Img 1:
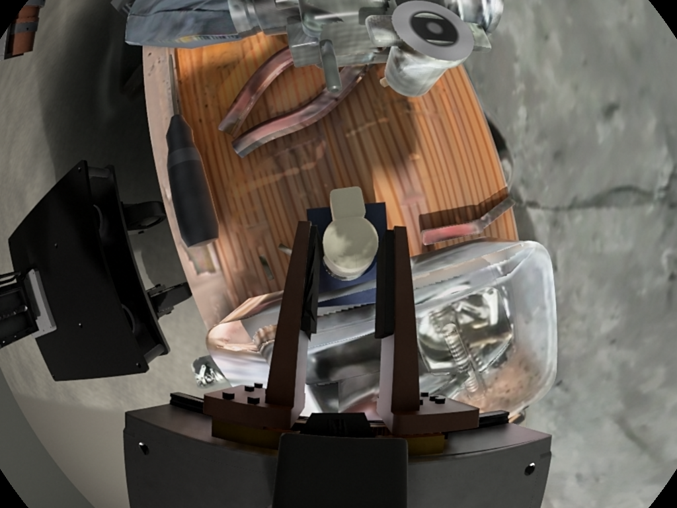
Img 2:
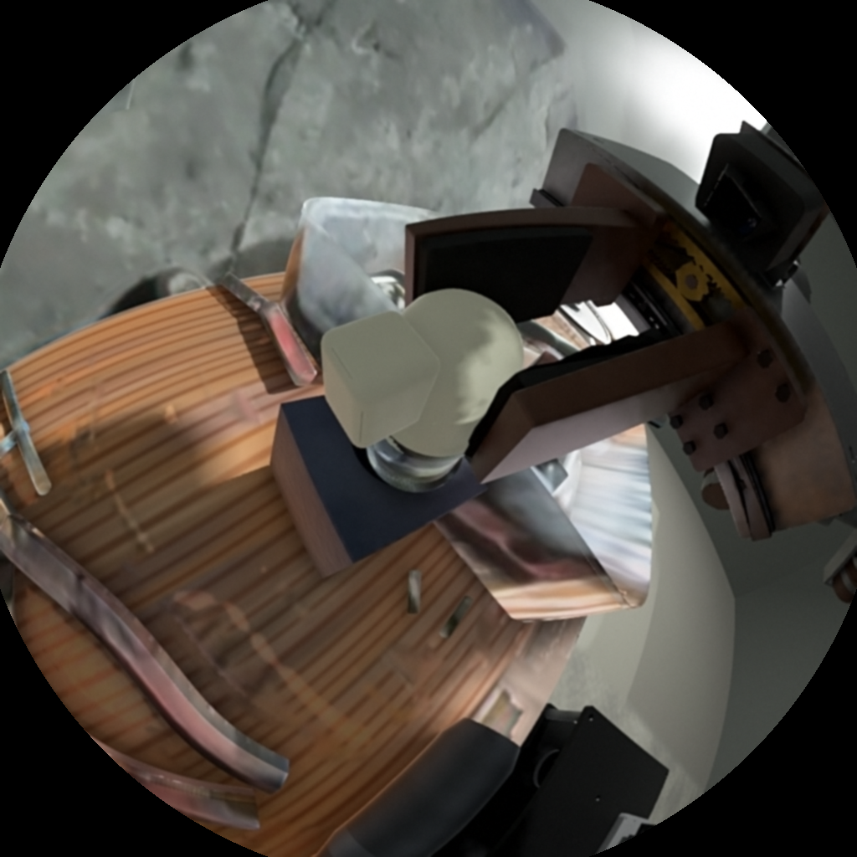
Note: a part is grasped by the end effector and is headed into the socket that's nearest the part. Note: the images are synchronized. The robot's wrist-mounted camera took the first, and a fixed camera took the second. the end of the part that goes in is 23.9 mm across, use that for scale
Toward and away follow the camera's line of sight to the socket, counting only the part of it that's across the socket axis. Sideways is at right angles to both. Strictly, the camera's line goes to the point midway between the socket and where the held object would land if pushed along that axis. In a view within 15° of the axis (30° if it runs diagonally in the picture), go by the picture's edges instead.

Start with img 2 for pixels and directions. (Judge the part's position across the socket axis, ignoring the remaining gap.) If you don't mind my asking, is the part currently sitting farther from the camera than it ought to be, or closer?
closer
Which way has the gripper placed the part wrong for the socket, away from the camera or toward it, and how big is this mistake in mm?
Toward the camera, 1 mm.
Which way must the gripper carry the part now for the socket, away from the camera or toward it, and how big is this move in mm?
Away from the camera, 1 mm.
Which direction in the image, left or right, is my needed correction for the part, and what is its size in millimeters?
Left, 4 mm
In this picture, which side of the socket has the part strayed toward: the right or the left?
It has strayed toward the right.
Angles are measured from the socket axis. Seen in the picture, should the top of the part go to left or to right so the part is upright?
right
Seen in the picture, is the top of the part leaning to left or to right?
left
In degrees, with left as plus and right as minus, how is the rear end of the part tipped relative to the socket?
+10°
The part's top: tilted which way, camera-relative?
Toward the camera.
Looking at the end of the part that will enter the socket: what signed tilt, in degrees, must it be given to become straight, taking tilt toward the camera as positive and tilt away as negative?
15°
